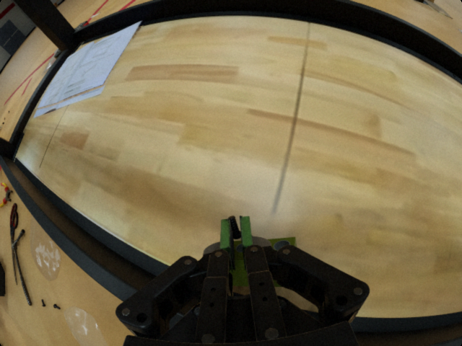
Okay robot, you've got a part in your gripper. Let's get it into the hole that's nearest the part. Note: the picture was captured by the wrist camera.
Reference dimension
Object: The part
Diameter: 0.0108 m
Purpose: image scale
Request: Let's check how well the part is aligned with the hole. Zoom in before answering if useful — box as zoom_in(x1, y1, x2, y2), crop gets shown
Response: zoom_in(190, 180, 290, 280)
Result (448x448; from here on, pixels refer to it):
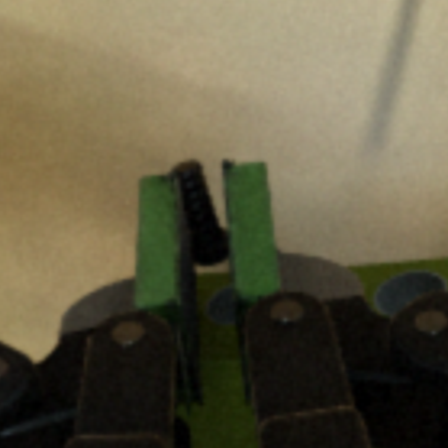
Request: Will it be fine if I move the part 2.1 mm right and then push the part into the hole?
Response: No. Swing the part's rear end 5° closer to the camera, pivoting on its leading end. Then make that move, and push it straight in.
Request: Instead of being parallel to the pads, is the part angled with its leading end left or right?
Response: Right
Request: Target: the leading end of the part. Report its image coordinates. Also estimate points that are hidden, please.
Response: (214, 258)
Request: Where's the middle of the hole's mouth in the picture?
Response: (239, 302)
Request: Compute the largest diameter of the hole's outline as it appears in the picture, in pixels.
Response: 66 px
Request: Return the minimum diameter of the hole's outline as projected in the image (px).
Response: 37 px
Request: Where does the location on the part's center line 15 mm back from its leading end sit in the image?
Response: (192, 187)
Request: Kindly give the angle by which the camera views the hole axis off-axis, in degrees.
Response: 55°
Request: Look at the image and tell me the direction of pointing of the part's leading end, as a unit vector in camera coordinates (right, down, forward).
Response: [0.28, 0.95, 0.14]
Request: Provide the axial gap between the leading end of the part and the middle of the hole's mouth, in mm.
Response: 10.9 mm
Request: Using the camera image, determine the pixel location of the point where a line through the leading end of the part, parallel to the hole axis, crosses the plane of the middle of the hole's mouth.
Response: (228, 304)
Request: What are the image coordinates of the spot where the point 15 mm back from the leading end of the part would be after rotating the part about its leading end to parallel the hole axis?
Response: (192, 190)
